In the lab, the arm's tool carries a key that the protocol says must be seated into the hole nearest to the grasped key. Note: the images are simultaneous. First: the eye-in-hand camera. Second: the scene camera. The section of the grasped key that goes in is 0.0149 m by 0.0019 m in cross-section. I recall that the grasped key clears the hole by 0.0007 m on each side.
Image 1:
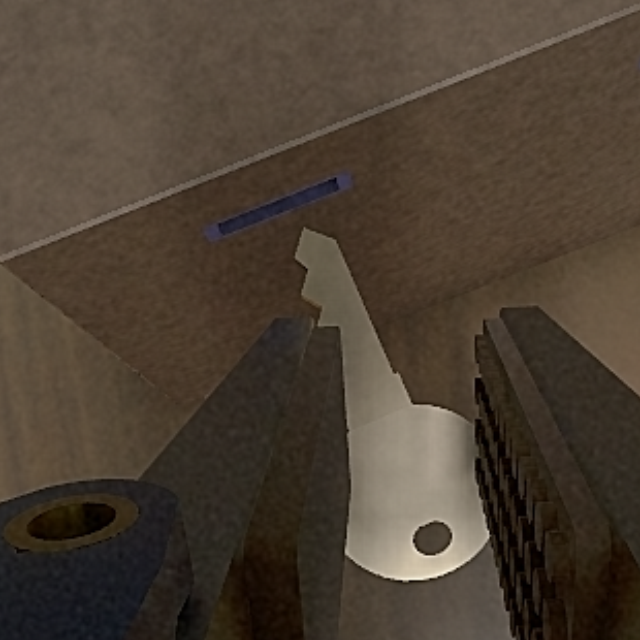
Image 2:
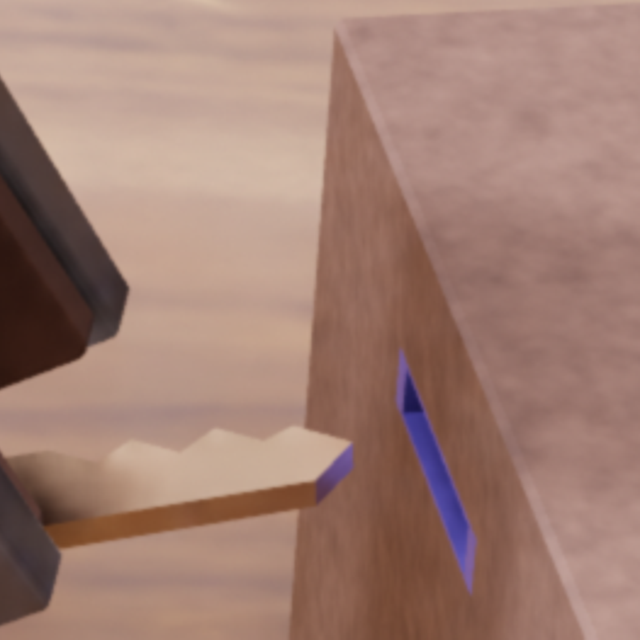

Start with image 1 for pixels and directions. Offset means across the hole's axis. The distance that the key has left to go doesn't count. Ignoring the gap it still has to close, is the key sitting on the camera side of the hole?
Yes

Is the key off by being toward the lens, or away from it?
Toward the lens, 3 mm.

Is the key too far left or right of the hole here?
right

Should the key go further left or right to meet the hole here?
left

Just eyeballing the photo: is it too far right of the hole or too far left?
It's too far right.

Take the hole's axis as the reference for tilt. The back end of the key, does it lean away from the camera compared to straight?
Yes

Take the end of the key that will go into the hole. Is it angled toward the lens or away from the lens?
Toward the lens

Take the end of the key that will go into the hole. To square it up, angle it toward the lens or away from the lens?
Away from the lens
